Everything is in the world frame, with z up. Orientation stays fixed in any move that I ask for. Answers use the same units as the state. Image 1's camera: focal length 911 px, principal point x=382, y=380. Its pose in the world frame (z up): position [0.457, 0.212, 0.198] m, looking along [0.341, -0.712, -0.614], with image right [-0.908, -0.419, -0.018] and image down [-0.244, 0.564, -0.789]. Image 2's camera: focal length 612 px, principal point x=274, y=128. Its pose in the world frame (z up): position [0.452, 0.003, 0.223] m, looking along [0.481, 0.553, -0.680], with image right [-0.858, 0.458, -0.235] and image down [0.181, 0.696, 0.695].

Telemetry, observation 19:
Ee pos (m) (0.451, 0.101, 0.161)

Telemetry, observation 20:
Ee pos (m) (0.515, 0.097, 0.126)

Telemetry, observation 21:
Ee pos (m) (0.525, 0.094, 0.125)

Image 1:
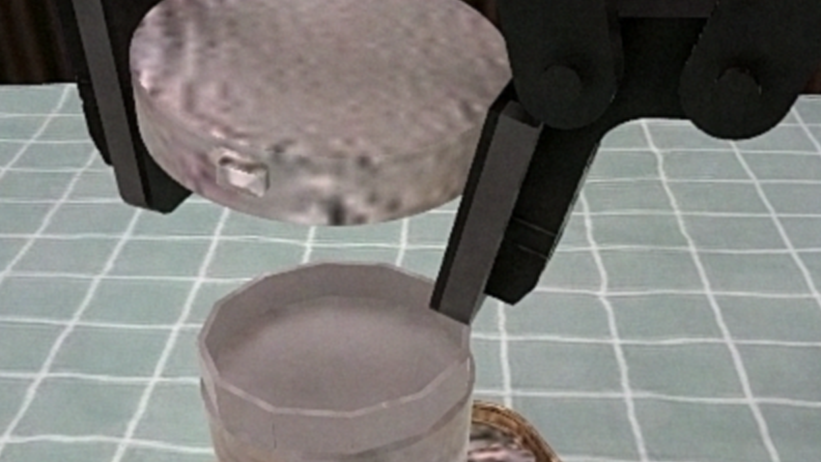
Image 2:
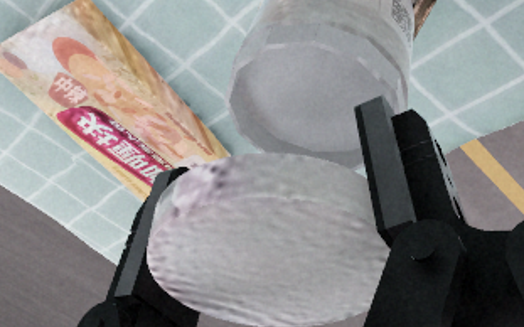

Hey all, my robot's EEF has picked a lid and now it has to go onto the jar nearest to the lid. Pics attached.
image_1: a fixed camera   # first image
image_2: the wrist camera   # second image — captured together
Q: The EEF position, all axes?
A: (0.525, 0.094, 0.125)
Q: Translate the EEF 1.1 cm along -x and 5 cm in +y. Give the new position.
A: (0.514, 0.144, 0.125)
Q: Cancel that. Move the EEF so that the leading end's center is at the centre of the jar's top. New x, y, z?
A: (0.525, 0.095, 0.086)
